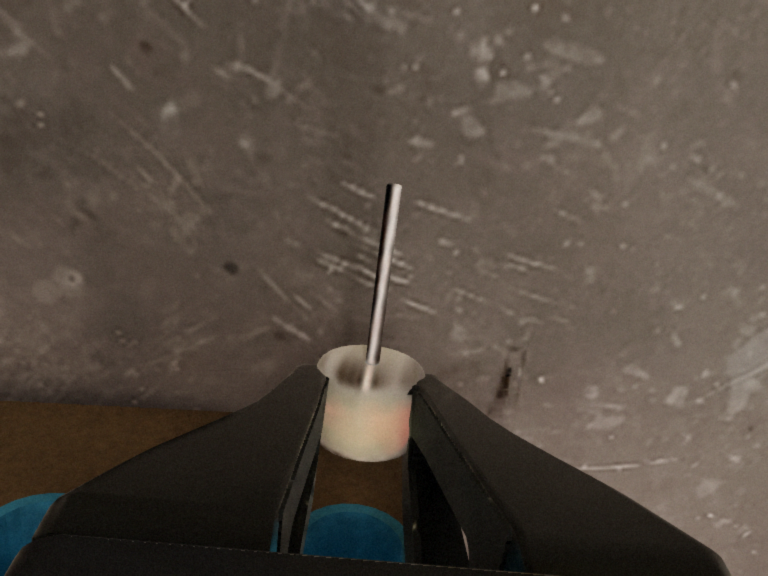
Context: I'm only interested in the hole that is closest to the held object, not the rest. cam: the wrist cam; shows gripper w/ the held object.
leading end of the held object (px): [363, 437]
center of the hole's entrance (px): [352, 547]
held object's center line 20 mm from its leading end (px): [375, 336]
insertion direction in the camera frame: [-0.11, 0.90, 0.41]
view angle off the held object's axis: 61.1 degrees
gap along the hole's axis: 25 mm
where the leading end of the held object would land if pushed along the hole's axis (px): [350, 541]
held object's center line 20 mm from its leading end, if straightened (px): [374, 342]
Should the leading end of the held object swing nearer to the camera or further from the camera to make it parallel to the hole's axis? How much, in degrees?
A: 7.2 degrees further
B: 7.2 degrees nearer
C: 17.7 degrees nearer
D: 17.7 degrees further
A
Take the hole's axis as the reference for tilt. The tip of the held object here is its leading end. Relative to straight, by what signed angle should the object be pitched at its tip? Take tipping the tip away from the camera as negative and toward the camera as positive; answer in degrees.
-7.2°
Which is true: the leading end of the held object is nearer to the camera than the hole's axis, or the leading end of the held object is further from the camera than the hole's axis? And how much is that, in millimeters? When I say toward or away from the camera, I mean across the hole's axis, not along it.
2 mm further
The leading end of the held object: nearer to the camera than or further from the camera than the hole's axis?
further
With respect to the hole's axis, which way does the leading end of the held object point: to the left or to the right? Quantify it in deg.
0.1 degrees left
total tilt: 7.2 degrees
